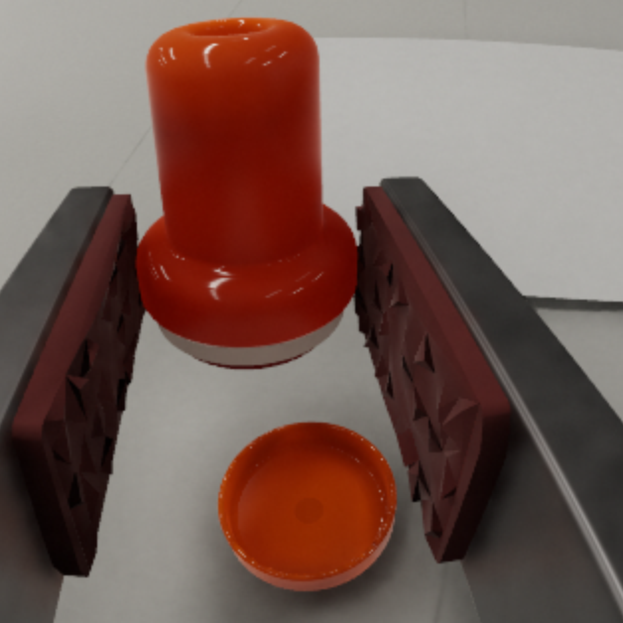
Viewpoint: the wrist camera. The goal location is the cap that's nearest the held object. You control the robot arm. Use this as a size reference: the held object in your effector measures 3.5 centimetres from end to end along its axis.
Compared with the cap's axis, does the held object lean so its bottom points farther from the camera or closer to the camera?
closer
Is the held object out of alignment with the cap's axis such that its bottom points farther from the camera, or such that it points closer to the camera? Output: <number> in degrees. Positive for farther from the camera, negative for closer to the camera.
-12.8
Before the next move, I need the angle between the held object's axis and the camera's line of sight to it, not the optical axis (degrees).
53.5
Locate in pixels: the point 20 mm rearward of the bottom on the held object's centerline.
(240, 167)
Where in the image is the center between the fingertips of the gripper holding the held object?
(248, 252)
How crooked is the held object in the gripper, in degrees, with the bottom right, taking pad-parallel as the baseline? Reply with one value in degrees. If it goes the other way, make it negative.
2.5
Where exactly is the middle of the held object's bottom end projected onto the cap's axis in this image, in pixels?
(290, 411)
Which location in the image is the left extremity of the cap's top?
(217, 513)
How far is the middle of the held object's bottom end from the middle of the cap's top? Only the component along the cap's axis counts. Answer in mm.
24.3 mm
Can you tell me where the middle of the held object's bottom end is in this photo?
(250, 316)
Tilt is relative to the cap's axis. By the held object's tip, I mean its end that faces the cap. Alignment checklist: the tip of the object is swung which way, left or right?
left
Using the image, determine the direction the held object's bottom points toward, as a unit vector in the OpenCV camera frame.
[0.07, 0.91, 0.41]
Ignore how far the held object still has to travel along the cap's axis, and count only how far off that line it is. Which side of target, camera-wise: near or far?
Far.
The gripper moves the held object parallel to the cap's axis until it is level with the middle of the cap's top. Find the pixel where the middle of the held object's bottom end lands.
(273, 415)
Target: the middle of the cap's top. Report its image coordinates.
(306, 496)
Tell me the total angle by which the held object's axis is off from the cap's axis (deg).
14.4
